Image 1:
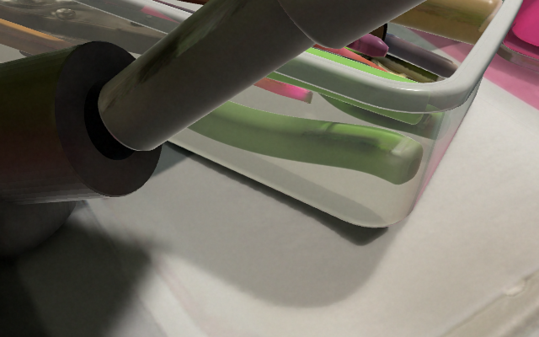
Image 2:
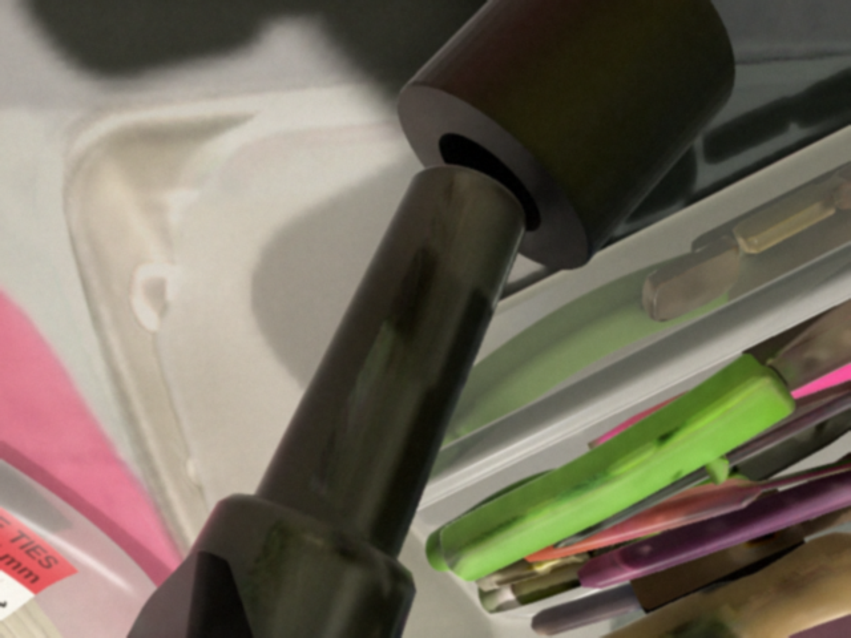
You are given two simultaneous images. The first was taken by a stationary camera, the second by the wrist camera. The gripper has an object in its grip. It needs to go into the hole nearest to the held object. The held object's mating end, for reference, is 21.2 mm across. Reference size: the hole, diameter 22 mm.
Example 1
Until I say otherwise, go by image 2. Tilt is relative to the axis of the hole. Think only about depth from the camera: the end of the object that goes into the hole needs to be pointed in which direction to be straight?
Toward the camera
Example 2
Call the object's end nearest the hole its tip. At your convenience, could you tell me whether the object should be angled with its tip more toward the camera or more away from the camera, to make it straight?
Toward
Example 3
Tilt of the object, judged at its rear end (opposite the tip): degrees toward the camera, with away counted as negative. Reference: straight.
14°
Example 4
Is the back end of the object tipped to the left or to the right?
right
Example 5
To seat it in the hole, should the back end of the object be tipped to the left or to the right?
left
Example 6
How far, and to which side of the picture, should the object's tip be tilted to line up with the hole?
17° to the right
